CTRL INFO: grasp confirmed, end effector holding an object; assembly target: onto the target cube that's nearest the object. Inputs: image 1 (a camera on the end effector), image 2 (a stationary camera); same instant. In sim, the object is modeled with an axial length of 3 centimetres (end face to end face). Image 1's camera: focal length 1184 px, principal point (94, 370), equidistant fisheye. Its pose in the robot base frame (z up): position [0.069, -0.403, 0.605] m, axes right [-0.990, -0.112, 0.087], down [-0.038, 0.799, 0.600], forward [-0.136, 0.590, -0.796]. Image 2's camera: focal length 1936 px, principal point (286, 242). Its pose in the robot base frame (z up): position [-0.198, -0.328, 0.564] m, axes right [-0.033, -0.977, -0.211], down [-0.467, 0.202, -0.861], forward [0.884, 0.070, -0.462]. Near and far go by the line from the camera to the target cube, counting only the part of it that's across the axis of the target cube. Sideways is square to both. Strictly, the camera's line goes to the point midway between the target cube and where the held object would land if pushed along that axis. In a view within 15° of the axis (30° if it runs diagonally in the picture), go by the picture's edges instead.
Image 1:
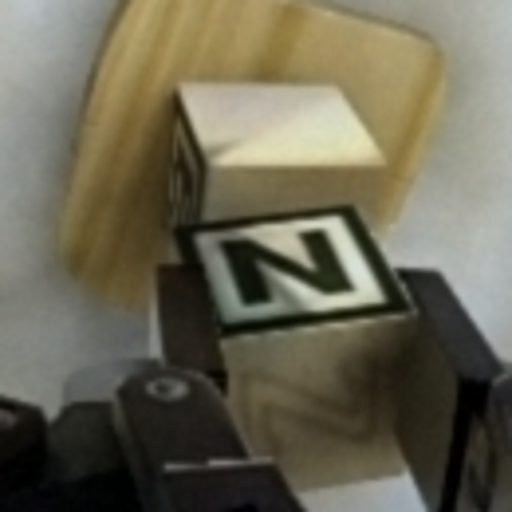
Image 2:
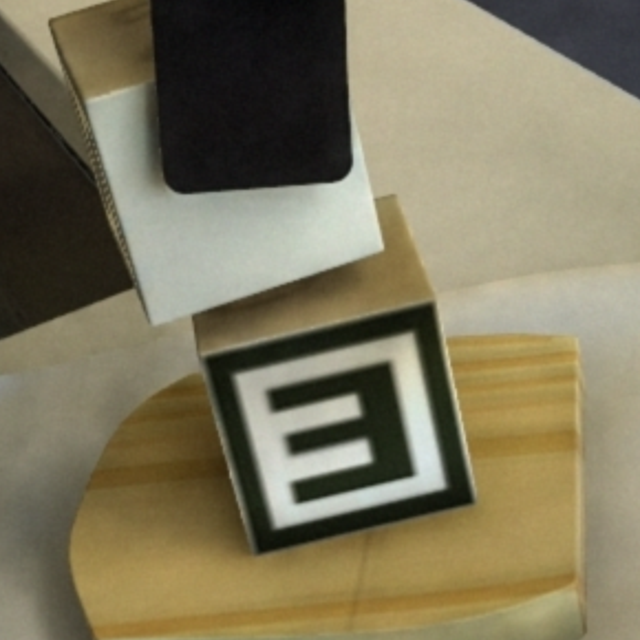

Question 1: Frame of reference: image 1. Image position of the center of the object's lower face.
(264, 293)
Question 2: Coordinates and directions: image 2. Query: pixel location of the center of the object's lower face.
(242, 240)
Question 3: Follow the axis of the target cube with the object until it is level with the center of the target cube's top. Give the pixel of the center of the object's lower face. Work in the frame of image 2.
(249, 267)
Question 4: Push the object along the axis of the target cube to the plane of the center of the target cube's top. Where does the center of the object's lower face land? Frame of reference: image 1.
(259, 279)
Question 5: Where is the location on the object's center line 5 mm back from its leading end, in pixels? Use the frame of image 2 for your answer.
(232, 205)
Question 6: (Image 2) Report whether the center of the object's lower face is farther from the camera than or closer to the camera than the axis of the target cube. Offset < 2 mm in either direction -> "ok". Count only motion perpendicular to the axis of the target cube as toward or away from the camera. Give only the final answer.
Farther
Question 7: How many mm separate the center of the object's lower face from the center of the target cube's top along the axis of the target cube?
4.0 mm
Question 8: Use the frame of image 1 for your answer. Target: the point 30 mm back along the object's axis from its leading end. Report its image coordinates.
(307, 413)
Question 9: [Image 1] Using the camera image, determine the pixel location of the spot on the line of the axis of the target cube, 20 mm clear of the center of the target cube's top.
(316, 316)
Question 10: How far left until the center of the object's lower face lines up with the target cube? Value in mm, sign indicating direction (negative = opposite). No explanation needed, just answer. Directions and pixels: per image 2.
-6.4
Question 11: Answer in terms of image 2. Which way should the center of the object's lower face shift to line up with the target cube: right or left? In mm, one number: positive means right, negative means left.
6.4
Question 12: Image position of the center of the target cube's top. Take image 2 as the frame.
(301, 268)
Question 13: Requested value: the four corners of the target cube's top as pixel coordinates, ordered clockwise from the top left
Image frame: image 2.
(179, 243), (397, 189), (437, 296), (194, 356)
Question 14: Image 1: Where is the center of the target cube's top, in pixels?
(286, 245)
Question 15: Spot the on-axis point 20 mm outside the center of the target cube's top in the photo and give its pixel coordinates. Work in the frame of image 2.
(267, 125)
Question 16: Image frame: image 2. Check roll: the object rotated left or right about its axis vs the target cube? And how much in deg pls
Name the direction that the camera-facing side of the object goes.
Right, 8°
